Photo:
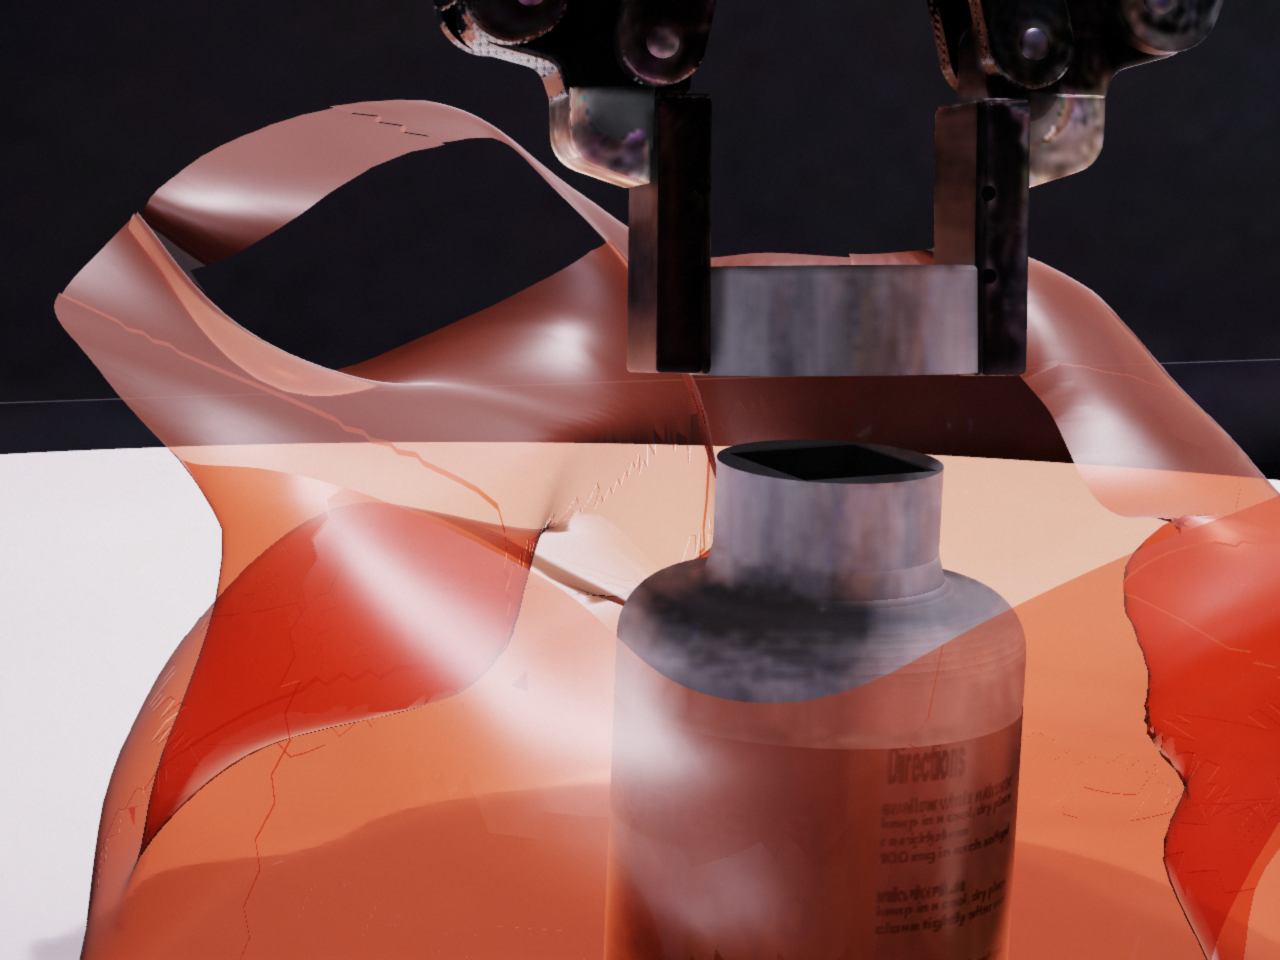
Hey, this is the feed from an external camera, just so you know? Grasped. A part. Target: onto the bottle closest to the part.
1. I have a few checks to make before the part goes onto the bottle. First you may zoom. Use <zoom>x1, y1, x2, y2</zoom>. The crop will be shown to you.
<zoom>670, 170, 1140, 640</zoom>
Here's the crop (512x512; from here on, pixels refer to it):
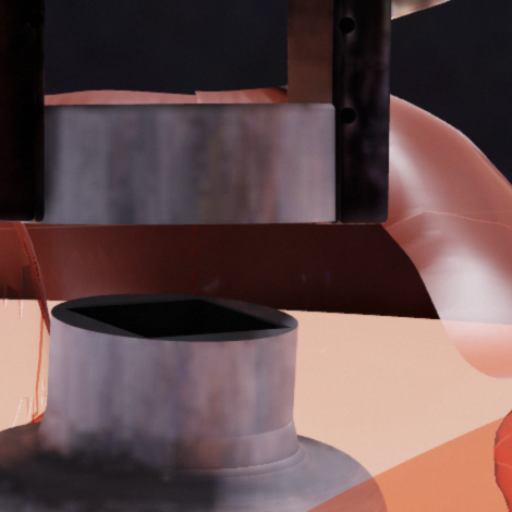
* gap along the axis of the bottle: 11.7 mm
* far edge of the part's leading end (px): (179, 218)
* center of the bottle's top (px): (174, 316)

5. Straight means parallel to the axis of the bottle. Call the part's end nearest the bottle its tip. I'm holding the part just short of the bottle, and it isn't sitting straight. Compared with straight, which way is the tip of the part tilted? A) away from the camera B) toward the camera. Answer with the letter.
B

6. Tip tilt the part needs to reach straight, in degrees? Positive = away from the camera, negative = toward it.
+9°
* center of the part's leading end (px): (178, 221)
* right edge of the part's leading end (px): (336, 220)
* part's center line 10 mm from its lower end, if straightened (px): (181, 141)
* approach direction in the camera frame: [-0.04, 0.98, 0.20]
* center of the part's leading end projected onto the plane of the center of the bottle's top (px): (173, 314)
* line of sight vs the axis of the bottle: 79°

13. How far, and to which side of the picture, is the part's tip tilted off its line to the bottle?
3° to the right

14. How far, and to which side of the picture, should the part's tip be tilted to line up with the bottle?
3° to the left
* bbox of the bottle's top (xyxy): [51, 292, 297, 341]
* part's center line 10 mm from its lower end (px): (177, 140)

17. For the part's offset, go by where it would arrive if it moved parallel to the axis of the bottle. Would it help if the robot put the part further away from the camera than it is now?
No
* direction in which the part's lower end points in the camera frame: [0.01, 1.00, 0.05]
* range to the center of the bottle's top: 54.3 cm
